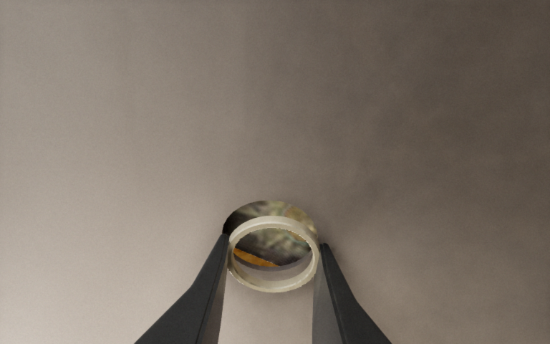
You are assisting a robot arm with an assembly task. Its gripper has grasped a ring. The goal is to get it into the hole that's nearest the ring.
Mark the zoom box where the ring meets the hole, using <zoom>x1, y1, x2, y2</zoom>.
<zoom>170, 150, 330, 310</zoom>
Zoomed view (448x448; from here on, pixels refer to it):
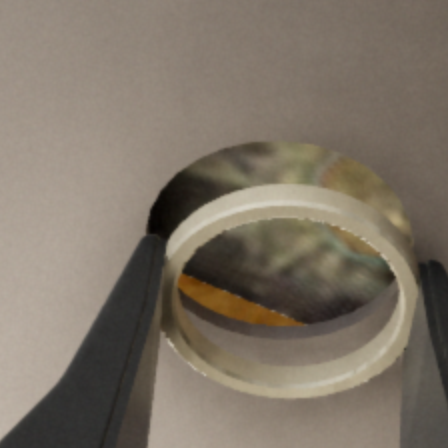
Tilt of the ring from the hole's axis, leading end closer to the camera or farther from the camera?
Farther
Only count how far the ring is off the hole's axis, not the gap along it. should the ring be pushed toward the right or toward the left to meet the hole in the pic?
toward the left
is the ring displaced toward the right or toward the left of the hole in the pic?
toward the right
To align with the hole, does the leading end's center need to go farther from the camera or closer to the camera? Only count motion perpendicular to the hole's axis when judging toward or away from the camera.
Closer
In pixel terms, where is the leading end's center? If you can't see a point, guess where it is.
[288, 286]
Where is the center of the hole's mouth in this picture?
[279, 245]
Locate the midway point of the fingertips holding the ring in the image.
[293, 292]
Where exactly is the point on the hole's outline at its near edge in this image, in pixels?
[284, 140]
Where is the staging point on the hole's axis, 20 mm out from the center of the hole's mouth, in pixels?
[270, 381]
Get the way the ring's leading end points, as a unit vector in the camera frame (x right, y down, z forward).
[0.02, -0.54, 0.84]
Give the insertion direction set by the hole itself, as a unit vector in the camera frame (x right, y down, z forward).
[0.03, -0.57, 0.82]
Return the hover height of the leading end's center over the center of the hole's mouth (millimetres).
1.7 mm
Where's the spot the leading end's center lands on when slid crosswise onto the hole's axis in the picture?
[278, 256]
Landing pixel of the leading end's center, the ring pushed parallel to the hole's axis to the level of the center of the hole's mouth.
[289, 275]
